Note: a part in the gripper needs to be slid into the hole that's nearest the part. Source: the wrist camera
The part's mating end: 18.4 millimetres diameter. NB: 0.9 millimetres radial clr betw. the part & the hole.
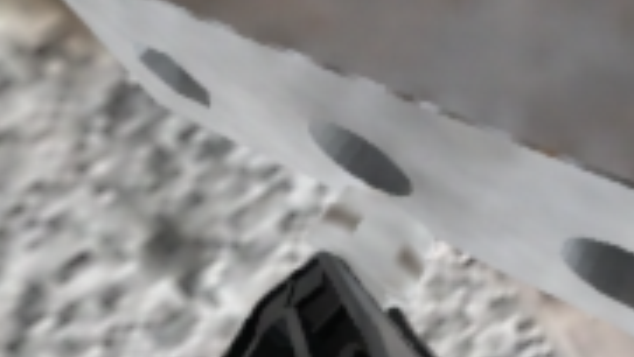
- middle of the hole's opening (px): x=359, y=159
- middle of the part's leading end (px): x=390, y=214
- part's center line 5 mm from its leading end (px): x=373, y=241
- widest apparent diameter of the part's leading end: 109 px
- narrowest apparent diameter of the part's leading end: 27 px
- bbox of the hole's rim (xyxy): [307, 119, 412, 196]
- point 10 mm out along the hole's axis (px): x=324, y=209
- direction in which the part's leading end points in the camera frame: [0.50, -0.77, 0.39]
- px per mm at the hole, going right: 6.1
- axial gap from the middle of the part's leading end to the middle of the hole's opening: 5.6 mm
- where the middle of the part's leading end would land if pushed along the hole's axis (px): x=409, y=185
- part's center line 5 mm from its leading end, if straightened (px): x=373, y=241

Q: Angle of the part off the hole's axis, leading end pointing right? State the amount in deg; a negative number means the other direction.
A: -1

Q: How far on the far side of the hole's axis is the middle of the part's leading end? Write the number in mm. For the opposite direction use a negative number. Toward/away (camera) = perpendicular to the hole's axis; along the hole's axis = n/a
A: -3.1

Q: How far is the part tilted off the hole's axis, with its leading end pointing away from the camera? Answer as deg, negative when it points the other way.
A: -1
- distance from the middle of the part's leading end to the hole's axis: 9.6 mm
